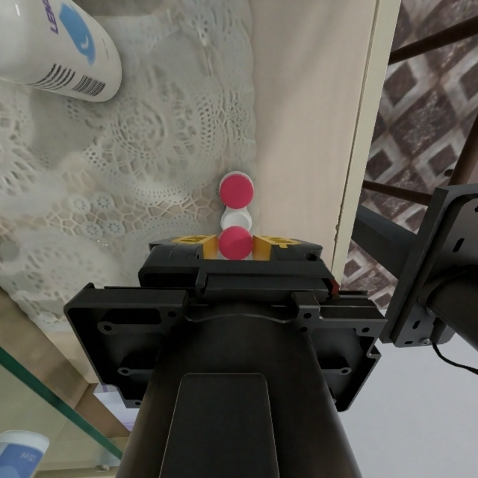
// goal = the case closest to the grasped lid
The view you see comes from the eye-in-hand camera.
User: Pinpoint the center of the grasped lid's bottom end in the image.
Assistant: (235, 241)

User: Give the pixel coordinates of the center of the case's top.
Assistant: (236, 225)

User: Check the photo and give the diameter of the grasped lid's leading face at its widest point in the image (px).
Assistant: 34

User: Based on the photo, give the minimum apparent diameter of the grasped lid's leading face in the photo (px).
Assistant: 31

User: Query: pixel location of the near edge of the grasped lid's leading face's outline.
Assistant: (235, 225)

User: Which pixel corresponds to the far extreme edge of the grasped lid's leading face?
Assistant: (235, 257)

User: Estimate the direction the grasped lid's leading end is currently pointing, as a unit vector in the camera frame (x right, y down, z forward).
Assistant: [-0.03, -0.35, 0.94]

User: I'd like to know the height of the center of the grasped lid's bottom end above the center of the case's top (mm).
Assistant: 22.1

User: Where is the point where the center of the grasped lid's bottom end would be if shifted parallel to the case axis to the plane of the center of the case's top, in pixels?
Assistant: (235, 230)

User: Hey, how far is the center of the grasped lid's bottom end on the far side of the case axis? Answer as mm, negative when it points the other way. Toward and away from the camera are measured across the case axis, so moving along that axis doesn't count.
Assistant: 5.0

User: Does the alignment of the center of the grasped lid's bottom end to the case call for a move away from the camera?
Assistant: no

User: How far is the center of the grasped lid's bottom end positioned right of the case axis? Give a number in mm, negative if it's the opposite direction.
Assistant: -0.9

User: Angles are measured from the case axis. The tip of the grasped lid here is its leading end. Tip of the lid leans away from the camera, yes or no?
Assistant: Yes

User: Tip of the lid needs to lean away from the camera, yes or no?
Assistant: No
